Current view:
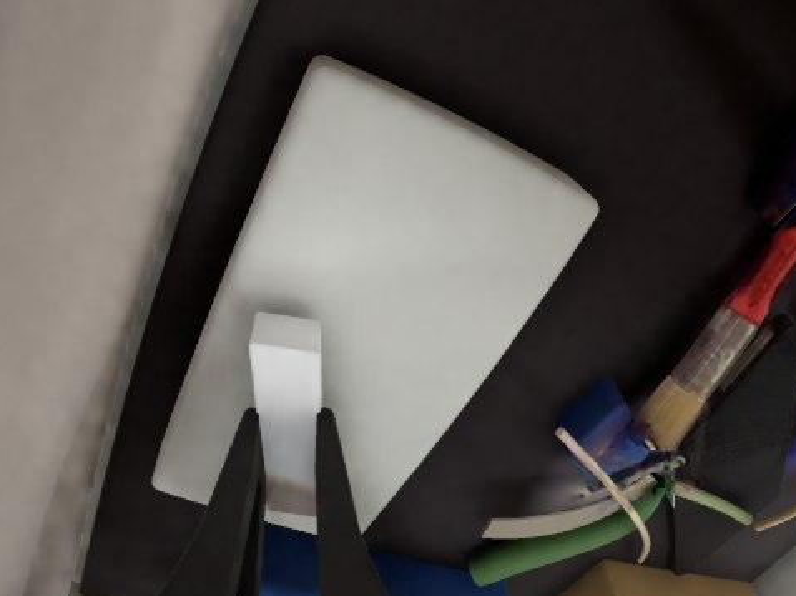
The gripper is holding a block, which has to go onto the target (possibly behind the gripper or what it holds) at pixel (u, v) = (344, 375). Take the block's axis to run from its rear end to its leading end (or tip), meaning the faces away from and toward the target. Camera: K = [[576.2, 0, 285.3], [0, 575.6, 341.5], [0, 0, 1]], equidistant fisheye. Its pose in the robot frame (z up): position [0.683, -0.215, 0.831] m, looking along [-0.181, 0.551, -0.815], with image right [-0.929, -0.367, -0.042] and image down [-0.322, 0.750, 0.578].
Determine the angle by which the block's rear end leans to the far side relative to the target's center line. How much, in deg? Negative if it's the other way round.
-1
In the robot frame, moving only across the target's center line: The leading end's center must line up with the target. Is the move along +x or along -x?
-x
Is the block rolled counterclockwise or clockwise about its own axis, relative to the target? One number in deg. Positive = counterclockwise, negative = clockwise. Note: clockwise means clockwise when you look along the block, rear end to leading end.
24
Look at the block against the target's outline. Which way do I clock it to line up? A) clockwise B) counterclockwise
A
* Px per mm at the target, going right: 4.1
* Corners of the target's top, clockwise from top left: (317, 65), (605, 209), (354, 546), (150, 490)
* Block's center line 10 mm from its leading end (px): (290, 434)
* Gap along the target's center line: 5.1 mm
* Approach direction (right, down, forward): [0.04, -0.58, 0.81]
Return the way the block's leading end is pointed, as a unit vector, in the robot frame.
[-0.02, 0.01, -1.00]
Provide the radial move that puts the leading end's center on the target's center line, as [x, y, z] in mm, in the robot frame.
[-9.3, -9.9, 0.0]
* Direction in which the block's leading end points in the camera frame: [0.06, -0.56, 0.83]
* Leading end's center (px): (292, 406)
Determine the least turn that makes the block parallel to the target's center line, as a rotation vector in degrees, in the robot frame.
[-1, -1, 0]
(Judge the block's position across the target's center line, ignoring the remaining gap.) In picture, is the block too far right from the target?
No
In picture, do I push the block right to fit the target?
Yes
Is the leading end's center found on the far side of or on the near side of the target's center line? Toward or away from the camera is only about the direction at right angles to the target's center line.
Far side
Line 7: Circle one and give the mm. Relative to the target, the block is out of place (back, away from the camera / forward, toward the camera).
Back, away from the camera, 5.3 mm
